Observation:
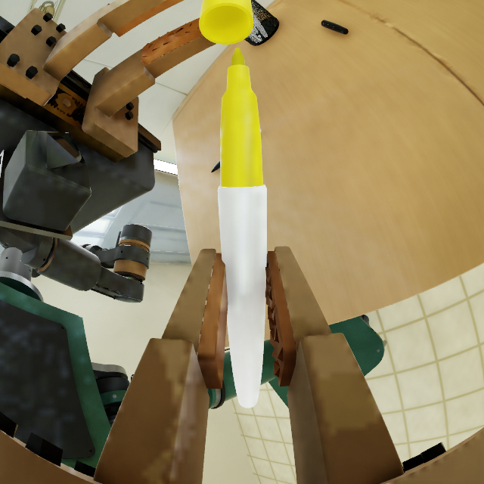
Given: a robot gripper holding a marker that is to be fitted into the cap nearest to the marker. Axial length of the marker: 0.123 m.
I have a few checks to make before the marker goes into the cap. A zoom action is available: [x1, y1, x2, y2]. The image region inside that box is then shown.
[130, 0, 310, 180]
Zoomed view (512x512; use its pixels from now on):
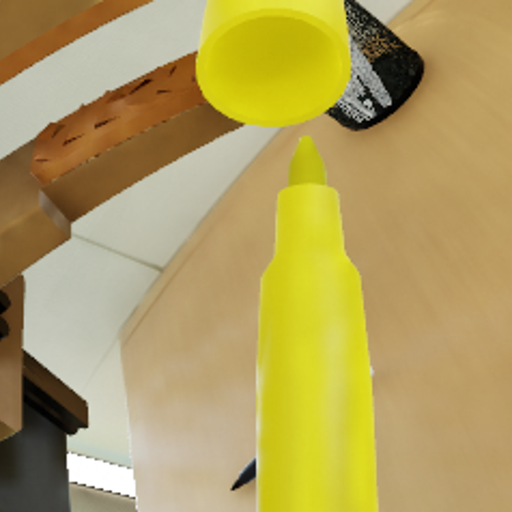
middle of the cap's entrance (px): (273, 70)
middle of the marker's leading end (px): (305, 138)
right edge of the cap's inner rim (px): (342, 69)
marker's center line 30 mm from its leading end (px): (316, 457)
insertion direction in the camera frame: [-0.04, -0.98, 0.17]
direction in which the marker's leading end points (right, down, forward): [-0.03, -0.94, -0.33]
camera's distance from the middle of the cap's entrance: 6.6 cm
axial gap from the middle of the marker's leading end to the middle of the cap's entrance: 3.6 mm
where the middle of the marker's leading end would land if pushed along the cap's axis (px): (305, 119)
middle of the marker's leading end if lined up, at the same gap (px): (273, 87)
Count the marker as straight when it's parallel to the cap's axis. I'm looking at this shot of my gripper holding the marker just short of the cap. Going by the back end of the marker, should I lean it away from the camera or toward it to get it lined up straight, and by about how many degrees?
Toward the camera, 29°
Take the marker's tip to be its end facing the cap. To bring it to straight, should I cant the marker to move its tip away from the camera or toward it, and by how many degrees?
Tip away from the camera, 29°
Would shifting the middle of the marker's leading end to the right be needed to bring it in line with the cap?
no
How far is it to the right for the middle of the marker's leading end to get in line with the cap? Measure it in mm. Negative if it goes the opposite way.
-2.7
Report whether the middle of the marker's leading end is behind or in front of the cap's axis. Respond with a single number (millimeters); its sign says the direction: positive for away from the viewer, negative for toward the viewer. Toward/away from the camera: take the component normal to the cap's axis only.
5.7
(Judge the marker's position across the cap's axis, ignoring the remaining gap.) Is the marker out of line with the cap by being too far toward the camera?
No
